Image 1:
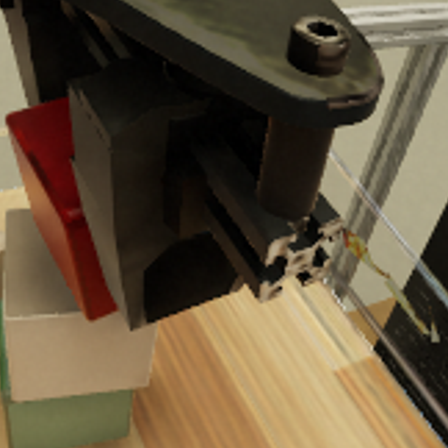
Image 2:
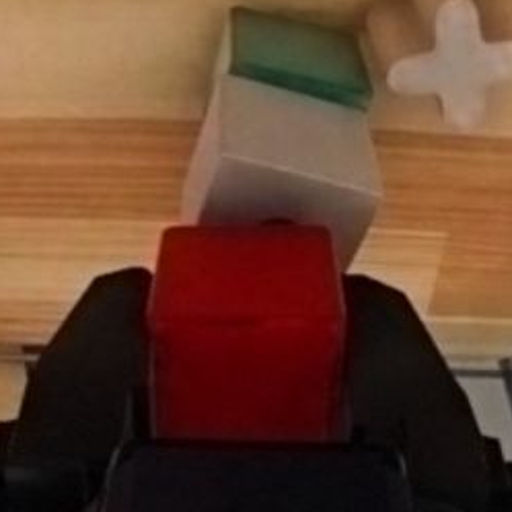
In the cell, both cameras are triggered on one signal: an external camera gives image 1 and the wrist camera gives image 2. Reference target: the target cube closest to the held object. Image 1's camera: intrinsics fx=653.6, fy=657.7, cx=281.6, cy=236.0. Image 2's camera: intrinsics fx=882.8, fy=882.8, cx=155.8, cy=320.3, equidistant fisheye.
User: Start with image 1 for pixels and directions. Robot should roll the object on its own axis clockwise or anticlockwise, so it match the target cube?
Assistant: clockwise
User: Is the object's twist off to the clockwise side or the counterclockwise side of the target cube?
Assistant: counterclockwise
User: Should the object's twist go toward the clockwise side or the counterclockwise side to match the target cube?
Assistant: clockwise
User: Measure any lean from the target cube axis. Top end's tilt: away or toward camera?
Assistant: toward
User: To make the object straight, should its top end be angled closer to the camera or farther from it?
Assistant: It should be angled farther from the camera.
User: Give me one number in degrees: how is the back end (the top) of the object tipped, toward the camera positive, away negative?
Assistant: +4°
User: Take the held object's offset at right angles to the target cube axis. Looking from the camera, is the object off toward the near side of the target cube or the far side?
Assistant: Near side
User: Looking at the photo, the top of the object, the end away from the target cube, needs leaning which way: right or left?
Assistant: right
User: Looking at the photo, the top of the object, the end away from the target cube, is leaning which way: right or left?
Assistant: left
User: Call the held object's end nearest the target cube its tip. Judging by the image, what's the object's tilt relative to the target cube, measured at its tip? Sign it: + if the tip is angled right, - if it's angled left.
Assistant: 8°
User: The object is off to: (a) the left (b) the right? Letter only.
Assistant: b
